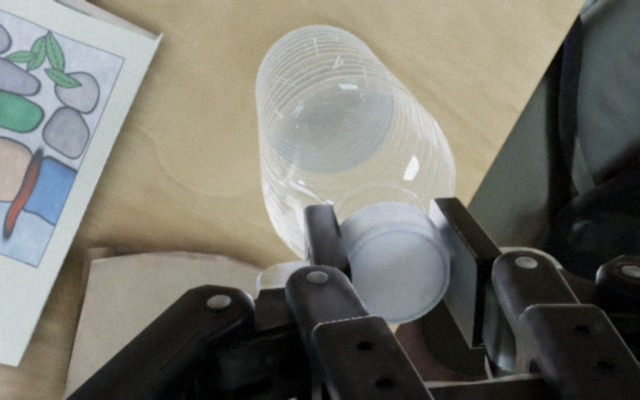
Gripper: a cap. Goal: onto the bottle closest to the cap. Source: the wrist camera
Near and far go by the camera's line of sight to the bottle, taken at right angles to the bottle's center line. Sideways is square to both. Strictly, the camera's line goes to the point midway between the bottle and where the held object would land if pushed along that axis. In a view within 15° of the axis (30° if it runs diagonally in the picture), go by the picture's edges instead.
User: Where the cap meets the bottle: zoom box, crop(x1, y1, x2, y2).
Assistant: crop(290, 140, 490, 340)
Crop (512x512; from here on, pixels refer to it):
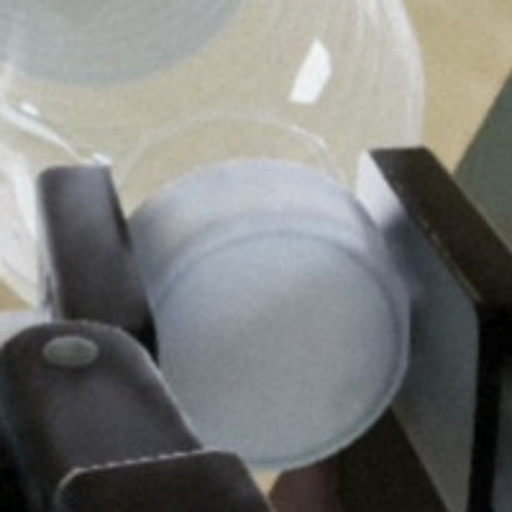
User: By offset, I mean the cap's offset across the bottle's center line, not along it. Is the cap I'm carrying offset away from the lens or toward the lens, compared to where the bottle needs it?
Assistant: It's offset toward the lens.
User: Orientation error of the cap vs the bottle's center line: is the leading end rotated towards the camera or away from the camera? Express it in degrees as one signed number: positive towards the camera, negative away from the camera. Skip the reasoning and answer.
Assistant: 0
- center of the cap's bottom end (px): x=244, y=292
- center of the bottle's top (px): x=226, y=230
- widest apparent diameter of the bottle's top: 260 px
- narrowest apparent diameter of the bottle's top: 231 px
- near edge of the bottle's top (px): x=179, y=119
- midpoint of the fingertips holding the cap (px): x=229, y=241
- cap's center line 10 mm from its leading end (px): x=264, y=341
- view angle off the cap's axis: 29 deg
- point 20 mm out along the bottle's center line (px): x=263, y=317
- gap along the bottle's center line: 18 mm
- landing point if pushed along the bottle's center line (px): x=212, y=216
